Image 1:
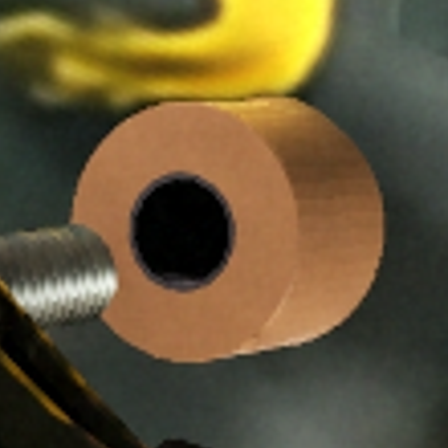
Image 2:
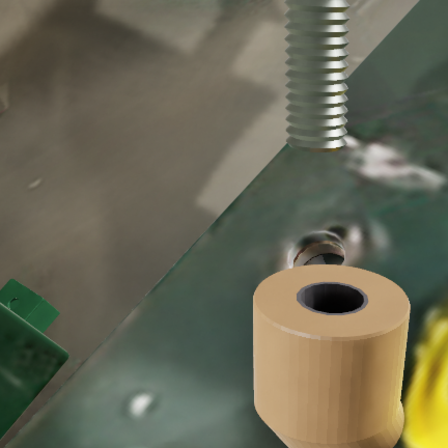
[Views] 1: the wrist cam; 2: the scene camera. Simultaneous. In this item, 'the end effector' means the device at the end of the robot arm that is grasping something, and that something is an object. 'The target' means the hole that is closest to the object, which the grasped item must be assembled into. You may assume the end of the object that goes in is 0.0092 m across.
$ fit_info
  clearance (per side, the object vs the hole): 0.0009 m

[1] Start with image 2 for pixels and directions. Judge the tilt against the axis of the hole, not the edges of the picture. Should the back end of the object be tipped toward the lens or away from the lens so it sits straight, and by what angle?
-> Toward the lens, 5°
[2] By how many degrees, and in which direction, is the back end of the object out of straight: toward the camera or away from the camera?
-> 5°, away from the camera
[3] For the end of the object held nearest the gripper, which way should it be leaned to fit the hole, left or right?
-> right
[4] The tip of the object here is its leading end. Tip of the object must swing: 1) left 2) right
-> 1
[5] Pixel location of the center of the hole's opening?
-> [332, 297]
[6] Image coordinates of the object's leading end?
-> [316, 146]
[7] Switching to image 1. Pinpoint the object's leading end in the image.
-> [79, 272]
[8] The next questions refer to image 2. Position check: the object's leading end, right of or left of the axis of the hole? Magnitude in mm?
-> left, 3.6 mm
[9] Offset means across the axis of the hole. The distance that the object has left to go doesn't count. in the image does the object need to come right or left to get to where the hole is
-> right
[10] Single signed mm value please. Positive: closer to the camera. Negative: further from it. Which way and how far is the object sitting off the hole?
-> 2.8
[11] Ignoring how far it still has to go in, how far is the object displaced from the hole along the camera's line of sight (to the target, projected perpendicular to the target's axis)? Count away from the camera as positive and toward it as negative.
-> -2.8 mm
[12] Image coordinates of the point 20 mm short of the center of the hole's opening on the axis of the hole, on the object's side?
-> [337, 187]
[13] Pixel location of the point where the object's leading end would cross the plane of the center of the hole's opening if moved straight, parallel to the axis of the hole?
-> [311, 304]
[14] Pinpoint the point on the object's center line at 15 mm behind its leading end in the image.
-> [316, 40]
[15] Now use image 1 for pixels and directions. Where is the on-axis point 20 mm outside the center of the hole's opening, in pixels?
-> [84, 239]
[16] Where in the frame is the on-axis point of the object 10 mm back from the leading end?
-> [15, 284]
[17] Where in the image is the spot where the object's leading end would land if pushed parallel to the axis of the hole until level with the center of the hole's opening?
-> [212, 259]
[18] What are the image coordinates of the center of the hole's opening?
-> [181, 232]
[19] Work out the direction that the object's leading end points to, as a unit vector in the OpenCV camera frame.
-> [0.62, -0.09, 0.78]
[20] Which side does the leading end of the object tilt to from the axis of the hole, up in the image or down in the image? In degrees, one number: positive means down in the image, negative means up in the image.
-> -3
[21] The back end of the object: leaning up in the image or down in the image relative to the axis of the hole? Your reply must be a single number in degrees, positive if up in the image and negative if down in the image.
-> -3
